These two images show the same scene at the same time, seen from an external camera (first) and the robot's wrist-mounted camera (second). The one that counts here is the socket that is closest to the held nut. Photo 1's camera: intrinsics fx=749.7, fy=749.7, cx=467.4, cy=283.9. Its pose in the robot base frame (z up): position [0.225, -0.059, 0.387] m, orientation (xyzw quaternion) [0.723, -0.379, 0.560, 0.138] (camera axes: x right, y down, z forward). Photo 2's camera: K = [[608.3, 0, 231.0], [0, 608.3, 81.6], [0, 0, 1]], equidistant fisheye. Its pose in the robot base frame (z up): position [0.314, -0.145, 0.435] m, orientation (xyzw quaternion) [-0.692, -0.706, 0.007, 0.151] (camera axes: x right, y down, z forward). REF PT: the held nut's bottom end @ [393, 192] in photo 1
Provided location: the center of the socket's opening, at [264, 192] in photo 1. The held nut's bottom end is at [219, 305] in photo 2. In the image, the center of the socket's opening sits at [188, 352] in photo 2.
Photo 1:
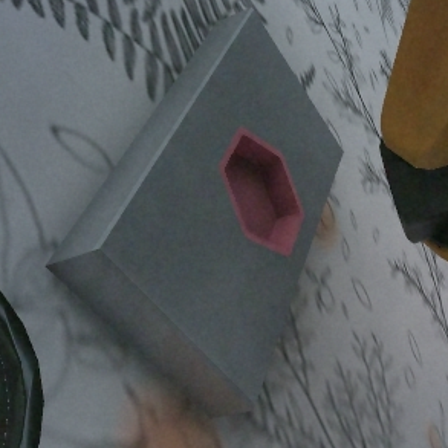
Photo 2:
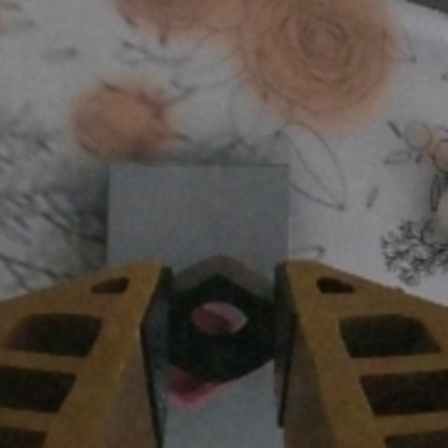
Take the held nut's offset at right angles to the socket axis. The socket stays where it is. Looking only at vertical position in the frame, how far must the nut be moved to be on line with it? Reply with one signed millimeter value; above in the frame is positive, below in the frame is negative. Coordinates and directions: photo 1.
+7.2 mm

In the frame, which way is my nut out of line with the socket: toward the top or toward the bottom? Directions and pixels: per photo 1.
bottom

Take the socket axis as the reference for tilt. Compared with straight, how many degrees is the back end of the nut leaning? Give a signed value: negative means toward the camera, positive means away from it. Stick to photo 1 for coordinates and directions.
+21°

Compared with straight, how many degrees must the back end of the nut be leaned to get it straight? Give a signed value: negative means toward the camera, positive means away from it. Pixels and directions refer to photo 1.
-21°

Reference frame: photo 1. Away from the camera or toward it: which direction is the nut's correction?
Away from the camera.
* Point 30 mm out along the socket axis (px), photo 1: [392, 151]
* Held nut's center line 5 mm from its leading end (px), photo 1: [420, 184]
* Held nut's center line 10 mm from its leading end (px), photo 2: [217, 333]
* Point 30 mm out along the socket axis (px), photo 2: [211, 387]
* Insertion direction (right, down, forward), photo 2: [-0.20, 0.22, 0.95]
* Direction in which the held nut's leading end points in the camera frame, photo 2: [0.01, -0.08, 1.00]
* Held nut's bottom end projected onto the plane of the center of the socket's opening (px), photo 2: [191, 284]
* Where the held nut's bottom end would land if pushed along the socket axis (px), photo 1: [240, 238]

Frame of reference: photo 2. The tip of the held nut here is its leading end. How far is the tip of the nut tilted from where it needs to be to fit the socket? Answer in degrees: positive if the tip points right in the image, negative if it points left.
+12°

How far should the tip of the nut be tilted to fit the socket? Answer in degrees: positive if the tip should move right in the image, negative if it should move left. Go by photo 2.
-12°

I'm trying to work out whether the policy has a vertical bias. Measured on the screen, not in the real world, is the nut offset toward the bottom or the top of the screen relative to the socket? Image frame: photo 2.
Top

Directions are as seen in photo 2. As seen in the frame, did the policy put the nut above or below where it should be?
Above
